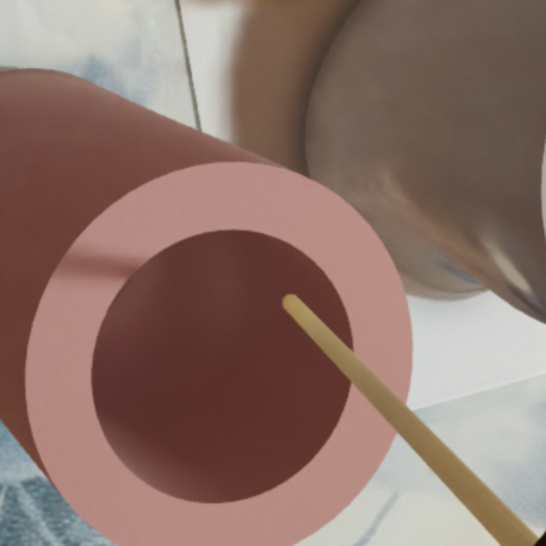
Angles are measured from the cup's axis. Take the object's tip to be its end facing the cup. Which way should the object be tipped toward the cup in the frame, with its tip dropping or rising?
rising
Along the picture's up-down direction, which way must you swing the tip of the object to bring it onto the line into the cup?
Upward
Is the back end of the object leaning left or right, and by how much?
Left, 12°
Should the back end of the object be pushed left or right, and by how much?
Right, 12°
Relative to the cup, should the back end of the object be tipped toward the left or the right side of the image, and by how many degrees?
Toward the right side, 12 degrees
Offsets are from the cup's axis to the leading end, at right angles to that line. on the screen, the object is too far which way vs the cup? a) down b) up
b
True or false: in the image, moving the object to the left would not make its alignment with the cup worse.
True
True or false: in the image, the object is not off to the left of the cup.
True
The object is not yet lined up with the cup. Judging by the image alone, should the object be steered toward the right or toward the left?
Toward the left
